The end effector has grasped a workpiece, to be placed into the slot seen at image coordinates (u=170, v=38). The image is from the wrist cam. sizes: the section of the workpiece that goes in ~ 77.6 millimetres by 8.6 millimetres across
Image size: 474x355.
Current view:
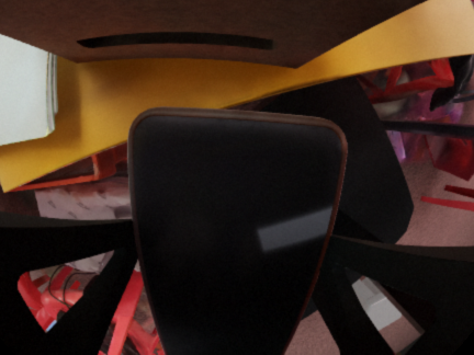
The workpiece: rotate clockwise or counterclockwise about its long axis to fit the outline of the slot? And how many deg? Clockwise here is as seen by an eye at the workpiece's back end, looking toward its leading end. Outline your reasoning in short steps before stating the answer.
Across its leading end, its midline runs from (147, 105) to (333, 118)
Matched to the slot, that would run from (144, 105) to (329, 118)
So it's rolled about 6° counterclockwise
Answer: 6° clockwise
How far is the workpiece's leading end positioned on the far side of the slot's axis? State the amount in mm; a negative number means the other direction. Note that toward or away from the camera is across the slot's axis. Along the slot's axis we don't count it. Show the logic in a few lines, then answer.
Leading end at (241, 110), slot at (170, 38)
Gap along the axis ≈ 26.1 mm
Pushed straight in, it lands at (246, 35)
Its miss has a component of 8.3 px closer to the camera
Scale that way ≈ 1.07 px/mm
Offset = 8.3 / 1.07 = 7.8 mm
Answer: -7.8
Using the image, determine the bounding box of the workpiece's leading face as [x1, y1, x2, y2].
[147, 105, 332, 118]
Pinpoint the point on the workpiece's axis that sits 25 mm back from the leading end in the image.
(236, 184)
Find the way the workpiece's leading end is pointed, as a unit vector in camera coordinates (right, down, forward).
[0.07, -0.99, -0.12]
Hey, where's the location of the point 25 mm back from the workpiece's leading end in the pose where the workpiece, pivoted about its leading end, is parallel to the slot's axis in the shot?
(237, 184)
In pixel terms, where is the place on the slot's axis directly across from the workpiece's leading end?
(163, 107)
